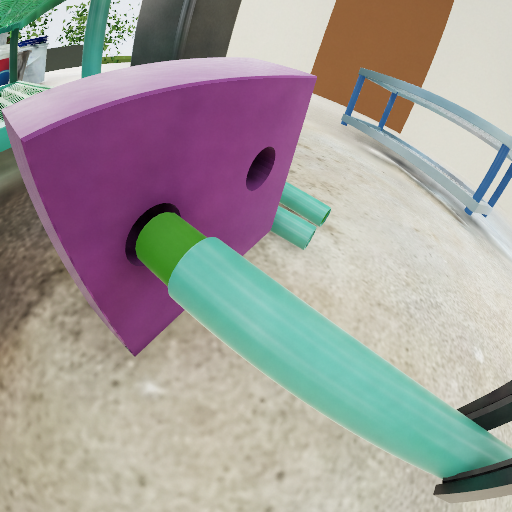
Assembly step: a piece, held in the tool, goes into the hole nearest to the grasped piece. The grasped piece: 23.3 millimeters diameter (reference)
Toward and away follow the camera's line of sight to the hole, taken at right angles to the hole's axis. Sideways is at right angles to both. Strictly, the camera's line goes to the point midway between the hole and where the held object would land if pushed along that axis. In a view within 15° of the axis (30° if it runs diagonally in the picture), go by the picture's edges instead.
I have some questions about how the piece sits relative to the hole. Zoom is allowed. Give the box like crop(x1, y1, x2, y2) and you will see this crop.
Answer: crop(80, 110, 390, 420)
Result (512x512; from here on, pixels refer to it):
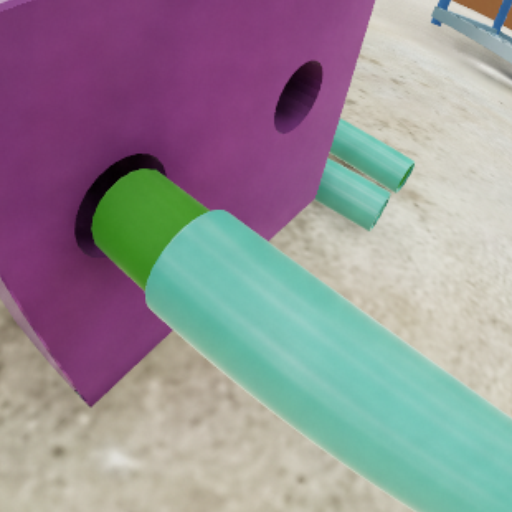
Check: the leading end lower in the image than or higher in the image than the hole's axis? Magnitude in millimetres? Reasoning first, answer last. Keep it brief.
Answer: Leading end at (128, 209), hole at (123, 207)
Gap along the axis ≈ 2.5 mm
Pushed straight in, it lands at (120, 203)
Its miss has a component of 2.1 px toward the top of the picture
Scale that way ≈ 4.76 px/mm
Offset = 2.1 / 4.76 = 0.4 mm
Answer: Higher, 0.4 mm
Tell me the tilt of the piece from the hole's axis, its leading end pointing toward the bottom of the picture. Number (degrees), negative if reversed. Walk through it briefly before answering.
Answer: Leading end at (128, 209)
50 mm back along its center line: (326, 368)
If it were straight, that would be at (331, 361)
The difference has a component of 8.3 px toward the bottom of the picture
At about 5.86 px/mm, that's 8.3 / 5.86 = 1.4 mm
Its tail end leans asin(1.4 / 50) = 2° that way, so its leading end points toward the top of the picture
Answer: -2
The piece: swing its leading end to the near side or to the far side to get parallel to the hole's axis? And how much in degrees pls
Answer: Far side, 2°
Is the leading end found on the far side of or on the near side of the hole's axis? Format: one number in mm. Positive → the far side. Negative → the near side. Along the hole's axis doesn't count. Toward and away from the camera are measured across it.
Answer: -1.7
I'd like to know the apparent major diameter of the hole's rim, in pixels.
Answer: 120 px
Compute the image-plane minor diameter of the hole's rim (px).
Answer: 70 px
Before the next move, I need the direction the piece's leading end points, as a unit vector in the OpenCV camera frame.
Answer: [-0.79, -0.57, 0.23]
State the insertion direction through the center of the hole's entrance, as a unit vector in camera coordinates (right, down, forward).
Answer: [-0.80, -0.54, 0.26]
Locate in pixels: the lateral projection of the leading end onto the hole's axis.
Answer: (130, 213)
